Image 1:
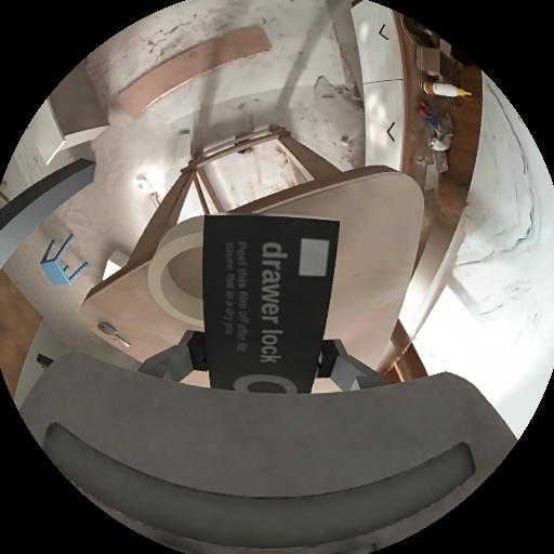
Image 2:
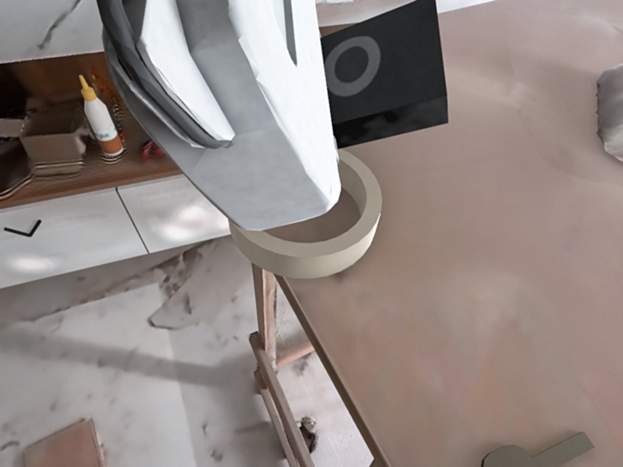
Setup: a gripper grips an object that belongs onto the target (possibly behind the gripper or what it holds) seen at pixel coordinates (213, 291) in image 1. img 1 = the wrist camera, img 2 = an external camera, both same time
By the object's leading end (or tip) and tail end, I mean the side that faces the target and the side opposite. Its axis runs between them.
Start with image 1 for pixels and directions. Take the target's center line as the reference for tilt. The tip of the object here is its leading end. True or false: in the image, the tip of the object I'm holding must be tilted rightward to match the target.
False
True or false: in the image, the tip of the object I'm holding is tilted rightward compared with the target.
True
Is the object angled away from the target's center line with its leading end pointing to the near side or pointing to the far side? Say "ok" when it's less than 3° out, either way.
Far side
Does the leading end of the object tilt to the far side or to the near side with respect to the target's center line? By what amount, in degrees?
23° to the far side
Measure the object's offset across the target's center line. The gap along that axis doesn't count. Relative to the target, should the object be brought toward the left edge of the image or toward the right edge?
It should be brought toward the left edge.
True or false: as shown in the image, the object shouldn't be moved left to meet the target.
False
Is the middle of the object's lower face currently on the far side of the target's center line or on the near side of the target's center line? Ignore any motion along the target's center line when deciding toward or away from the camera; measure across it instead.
Far side
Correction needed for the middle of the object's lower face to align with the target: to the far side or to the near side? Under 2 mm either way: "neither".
Near side
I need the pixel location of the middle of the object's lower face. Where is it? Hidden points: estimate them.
x=260, y=340
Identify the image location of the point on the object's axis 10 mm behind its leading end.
x=259, y=351
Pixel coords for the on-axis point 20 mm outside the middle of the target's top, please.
x=212, y=315
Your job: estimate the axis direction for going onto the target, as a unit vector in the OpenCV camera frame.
[-0.18, -0.69, 0.70]
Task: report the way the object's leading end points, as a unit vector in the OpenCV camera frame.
[-0.03, -0.35, 0.94]
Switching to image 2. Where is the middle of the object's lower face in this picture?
x=318, y=112
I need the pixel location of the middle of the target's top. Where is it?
x=304, y=191
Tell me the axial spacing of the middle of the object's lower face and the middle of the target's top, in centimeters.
3.49
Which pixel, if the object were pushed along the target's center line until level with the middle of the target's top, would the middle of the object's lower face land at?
x=314, y=159
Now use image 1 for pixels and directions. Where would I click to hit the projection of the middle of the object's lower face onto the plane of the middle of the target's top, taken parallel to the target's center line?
x=253, y=297
